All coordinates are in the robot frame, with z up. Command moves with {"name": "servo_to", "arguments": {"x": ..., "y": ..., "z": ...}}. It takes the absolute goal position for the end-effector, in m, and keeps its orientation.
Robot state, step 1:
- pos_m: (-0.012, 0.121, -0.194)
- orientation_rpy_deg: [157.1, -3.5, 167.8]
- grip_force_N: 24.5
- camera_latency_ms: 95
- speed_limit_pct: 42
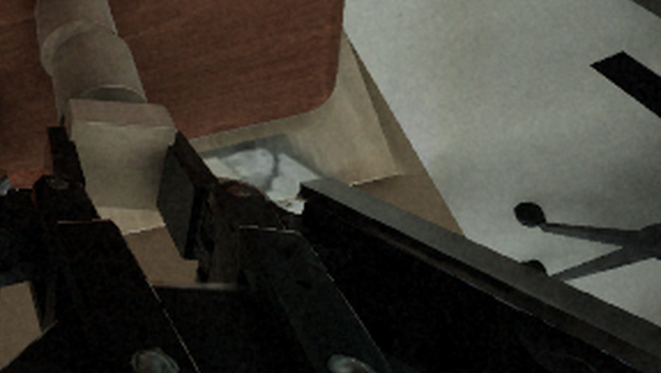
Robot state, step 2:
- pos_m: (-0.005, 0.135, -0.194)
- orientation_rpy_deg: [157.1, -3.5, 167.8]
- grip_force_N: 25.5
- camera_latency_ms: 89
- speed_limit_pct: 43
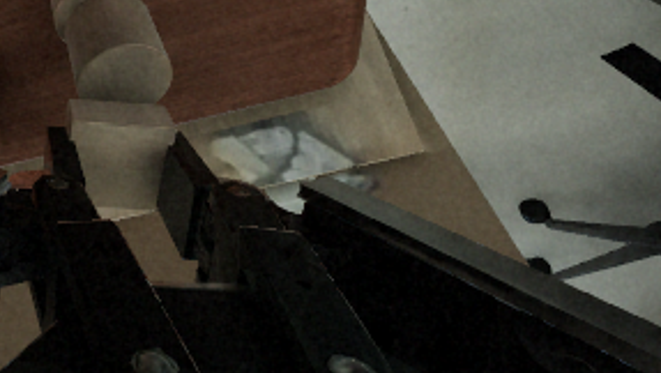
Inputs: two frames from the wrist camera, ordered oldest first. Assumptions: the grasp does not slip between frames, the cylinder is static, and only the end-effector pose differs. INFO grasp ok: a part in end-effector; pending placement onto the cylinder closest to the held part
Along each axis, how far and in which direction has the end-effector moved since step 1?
(0.007, 0.014, 0.000)
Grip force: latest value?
25.5 N
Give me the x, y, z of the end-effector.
(-0.005, 0.135, -0.194)
